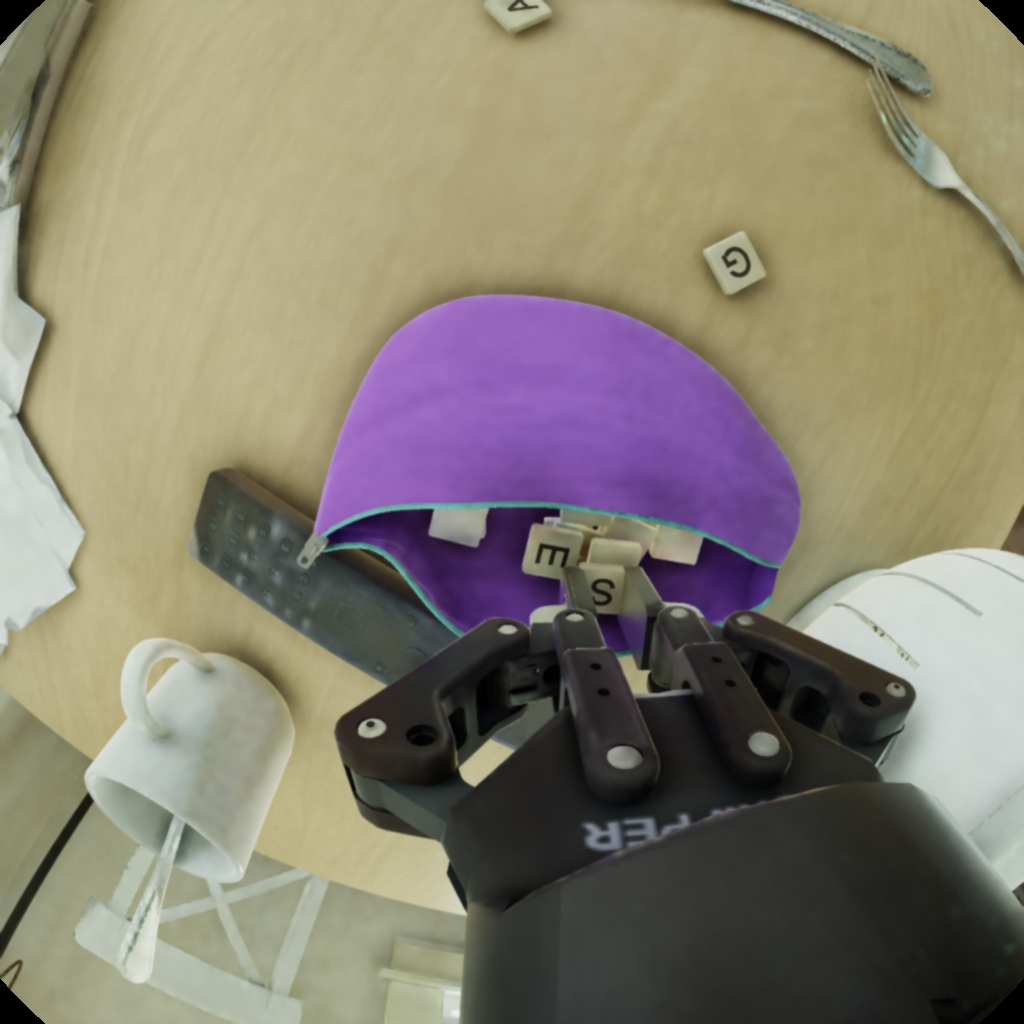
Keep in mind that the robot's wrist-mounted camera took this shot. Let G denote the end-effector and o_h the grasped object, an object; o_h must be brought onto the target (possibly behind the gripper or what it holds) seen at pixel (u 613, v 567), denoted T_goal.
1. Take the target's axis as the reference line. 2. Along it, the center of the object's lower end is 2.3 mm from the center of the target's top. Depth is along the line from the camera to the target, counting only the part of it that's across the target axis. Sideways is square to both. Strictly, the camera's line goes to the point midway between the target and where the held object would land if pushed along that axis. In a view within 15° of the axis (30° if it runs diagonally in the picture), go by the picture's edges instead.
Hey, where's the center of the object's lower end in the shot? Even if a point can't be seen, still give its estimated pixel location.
(600, 585)

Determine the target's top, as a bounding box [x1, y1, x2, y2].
[583, 542, 643, 592]

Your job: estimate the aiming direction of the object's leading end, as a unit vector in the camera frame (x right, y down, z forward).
[0.01, -0.38, 0.92]

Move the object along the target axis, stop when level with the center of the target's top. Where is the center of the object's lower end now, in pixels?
(599, 582)

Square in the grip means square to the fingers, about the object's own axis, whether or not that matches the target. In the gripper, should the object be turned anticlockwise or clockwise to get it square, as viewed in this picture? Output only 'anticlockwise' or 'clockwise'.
anticlockwise

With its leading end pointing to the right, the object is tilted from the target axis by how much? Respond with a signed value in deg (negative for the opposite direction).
0

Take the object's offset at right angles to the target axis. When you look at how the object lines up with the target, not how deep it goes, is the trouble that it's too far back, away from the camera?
Yes

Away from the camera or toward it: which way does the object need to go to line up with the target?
toward

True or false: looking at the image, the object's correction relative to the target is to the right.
True

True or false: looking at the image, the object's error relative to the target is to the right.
False

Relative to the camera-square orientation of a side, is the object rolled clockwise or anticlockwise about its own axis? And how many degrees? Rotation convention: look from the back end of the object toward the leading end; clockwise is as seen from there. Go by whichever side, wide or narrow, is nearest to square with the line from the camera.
clockwise, 24°

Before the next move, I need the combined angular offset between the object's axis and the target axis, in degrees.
0°
